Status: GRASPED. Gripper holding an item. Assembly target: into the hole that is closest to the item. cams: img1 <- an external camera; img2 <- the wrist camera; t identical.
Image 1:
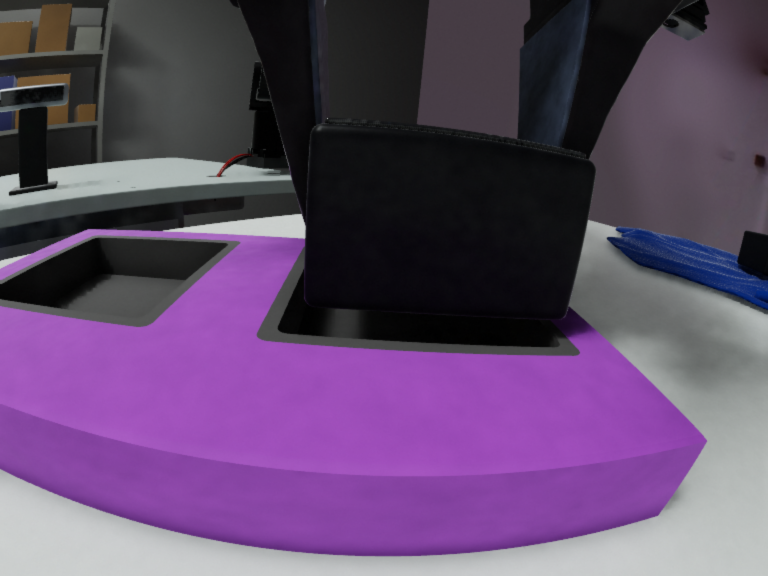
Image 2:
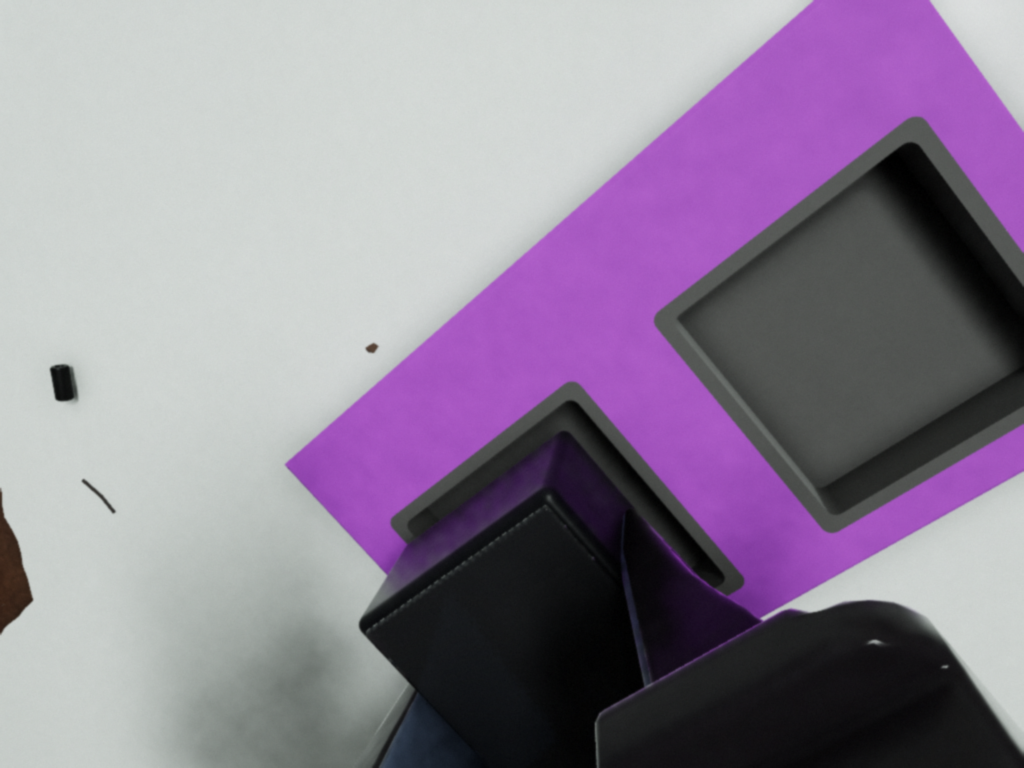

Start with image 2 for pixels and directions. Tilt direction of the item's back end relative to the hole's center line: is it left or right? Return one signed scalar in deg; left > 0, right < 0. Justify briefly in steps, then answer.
Leading end at [555, 571]
30 mm back along its center line: [535, 664]
If it were straight, that would be at [534, 665]
The difference has a component of 1.0 px right
At about 5.67 px/mm, that's 1.0 / 5.67 = 0.2 mm
Its back end leans asin(0.2 / 30) = 0° that way
Answer: 0
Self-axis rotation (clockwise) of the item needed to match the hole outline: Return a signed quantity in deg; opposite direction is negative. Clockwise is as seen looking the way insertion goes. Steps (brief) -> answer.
Across its leading end, its midline runs from [480, 488] to [626, 652]
Matched to the hole, that would run from [480, 488] to [626, 652]
So it's rolled about 0°
Answer: 0
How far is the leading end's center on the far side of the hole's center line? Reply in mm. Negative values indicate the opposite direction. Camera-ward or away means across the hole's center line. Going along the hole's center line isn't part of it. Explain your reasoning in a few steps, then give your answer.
Image 2: leading end at [555, 571], hole at [560, 551]
Image 1: leading end at [424, 272], hole at [411, 286]
Let g be the gap along the axis, d the offset away from image 2's camera, and s the offset to the right in image 2
s ≈ -0.2 mm
In image 2 it looks 4.6 mm out along the axis: 0.52 g + 0.85 d = 4.6
In image 1 it looks 3.7 mm out along the axis: 0.94 g + 0.25 d + 0.22 s = 3.7
Solving: g = 3.0 mm, d = 3.6 mm
Answer: 3.6
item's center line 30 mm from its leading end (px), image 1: [439, 138]
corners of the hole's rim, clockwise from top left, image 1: [313, 248], [484, 262], [563, 347], [275, 332]
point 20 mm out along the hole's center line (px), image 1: [422, 198]
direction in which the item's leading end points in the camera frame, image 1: [-0.09, 0.93, 0.35]
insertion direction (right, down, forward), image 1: [-0.10, 0.93, 0.35]
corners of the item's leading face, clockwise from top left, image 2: [403, 545], [566, 424], [716, 600], [545, 700]
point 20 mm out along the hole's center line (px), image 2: [548, 605]
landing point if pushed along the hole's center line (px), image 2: [556, 564]
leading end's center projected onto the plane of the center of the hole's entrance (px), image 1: [422, 284]
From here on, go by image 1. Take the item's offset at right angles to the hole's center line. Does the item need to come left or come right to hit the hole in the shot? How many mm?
Left, 2.4 mm
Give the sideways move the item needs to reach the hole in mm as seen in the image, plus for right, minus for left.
-2.4 mm
